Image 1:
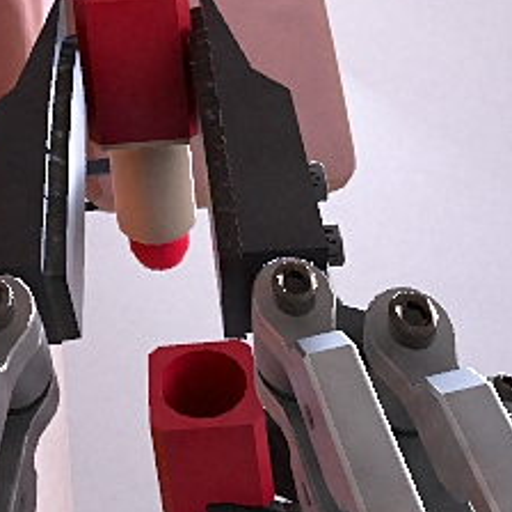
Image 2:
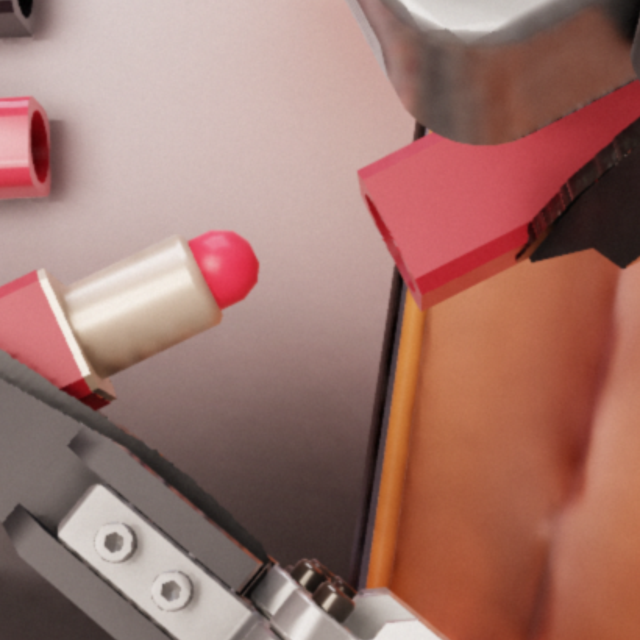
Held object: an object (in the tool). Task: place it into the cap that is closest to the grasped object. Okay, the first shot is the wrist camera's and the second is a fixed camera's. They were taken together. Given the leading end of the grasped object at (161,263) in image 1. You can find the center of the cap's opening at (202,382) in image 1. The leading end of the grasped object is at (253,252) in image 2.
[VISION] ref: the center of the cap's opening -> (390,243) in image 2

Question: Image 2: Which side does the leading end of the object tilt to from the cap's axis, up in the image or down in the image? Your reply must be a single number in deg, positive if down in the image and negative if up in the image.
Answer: 1

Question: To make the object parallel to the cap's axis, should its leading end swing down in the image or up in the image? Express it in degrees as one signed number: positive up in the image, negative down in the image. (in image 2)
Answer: 1

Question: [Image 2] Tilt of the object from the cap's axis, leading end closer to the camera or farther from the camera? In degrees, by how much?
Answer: farther, 1°

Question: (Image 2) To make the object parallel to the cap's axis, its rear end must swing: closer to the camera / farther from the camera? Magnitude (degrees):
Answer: farther, 1°

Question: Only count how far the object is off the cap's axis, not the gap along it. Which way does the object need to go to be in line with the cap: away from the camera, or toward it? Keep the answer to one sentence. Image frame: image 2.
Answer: It needs to go toward the camera.

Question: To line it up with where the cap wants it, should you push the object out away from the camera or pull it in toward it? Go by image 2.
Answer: Pull in

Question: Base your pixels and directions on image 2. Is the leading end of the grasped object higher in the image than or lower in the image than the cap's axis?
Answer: higher
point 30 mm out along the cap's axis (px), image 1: (182,237)
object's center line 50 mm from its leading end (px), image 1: (134,19)
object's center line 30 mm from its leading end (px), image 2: (78,336)
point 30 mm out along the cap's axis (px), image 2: (211,333)
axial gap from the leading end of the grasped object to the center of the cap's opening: 1.9 cm
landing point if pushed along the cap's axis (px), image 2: (363,196)
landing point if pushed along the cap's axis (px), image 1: (174,348)
